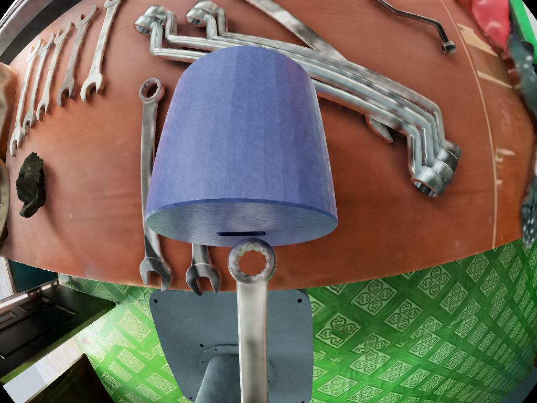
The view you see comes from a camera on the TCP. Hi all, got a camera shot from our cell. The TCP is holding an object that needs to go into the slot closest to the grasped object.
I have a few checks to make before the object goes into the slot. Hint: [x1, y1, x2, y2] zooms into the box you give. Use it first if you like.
[170, 193, 380, 403]
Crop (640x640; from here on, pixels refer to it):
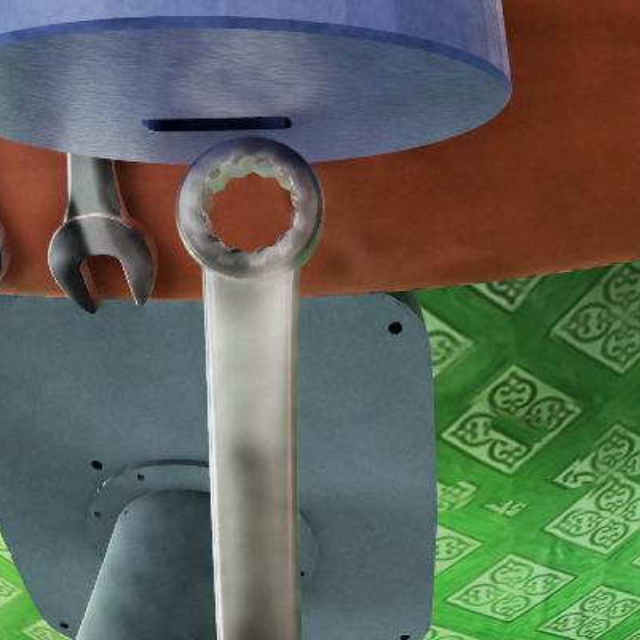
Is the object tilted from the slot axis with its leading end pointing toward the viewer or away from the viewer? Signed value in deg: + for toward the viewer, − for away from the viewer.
-7
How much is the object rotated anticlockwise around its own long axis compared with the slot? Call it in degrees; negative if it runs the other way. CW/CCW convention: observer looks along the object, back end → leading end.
-2
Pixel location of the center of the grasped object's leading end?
(250, 140)
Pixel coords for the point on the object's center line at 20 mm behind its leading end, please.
(252, 334)
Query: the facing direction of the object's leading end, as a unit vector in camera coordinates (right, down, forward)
[-0.03, -0.89, 0.46]
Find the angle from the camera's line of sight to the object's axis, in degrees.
72
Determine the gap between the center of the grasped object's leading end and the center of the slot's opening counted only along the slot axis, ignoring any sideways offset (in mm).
1.7
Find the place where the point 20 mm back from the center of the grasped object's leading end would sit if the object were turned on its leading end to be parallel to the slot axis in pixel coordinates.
(252, 333)
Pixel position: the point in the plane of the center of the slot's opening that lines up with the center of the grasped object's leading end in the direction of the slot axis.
(250, 124)
